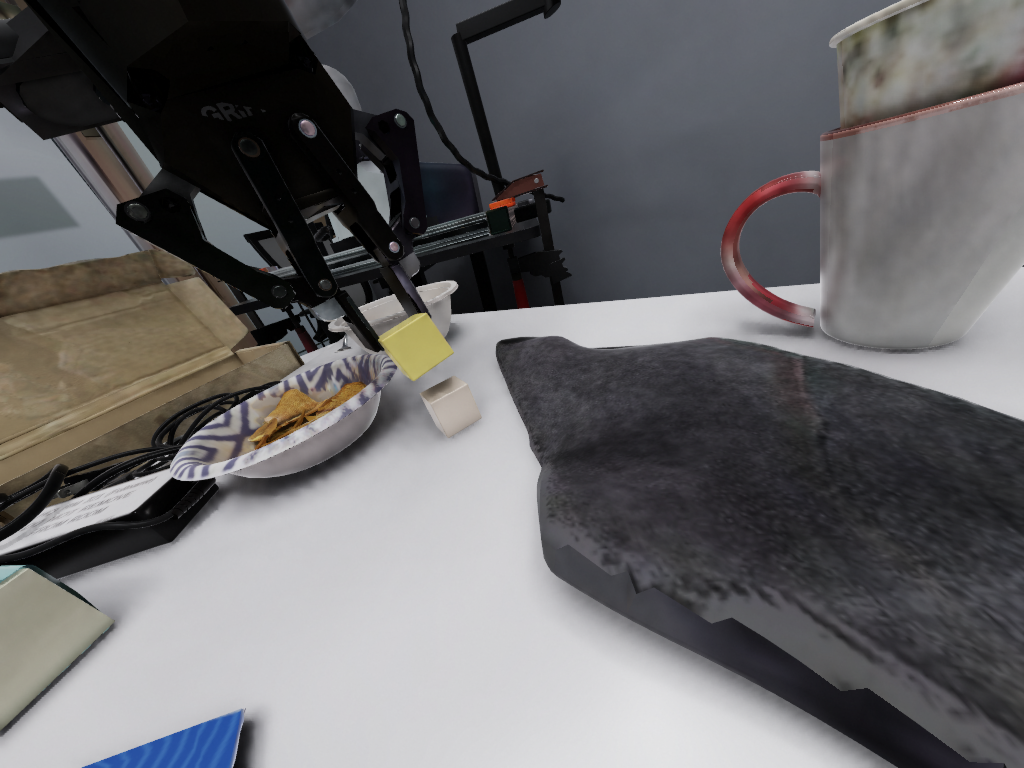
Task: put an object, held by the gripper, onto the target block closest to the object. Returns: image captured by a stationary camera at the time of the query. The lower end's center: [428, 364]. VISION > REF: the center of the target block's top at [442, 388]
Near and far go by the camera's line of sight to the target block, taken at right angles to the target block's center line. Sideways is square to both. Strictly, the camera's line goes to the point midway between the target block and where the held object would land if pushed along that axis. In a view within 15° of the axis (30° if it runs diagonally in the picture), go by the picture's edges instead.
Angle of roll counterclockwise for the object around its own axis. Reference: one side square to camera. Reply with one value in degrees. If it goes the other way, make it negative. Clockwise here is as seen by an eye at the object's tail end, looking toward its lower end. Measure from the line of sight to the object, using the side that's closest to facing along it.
8
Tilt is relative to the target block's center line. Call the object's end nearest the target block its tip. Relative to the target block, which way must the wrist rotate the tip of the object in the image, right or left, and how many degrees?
Left, 11 degrees
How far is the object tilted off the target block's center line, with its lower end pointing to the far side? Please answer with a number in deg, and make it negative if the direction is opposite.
-6
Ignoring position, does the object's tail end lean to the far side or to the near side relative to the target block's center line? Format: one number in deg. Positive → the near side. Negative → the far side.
-6
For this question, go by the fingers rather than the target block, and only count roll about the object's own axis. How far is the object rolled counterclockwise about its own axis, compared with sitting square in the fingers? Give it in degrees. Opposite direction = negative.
-6
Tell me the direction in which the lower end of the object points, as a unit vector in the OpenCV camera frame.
[0.46, 0.79, 0.41]
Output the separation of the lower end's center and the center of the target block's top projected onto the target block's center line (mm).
18.3 mm
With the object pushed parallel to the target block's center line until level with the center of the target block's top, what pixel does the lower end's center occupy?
[439, 389]
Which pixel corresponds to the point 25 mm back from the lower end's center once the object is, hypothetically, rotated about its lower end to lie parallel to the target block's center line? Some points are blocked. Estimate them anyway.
[412, 327]
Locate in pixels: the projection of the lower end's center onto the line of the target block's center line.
[432, 363]
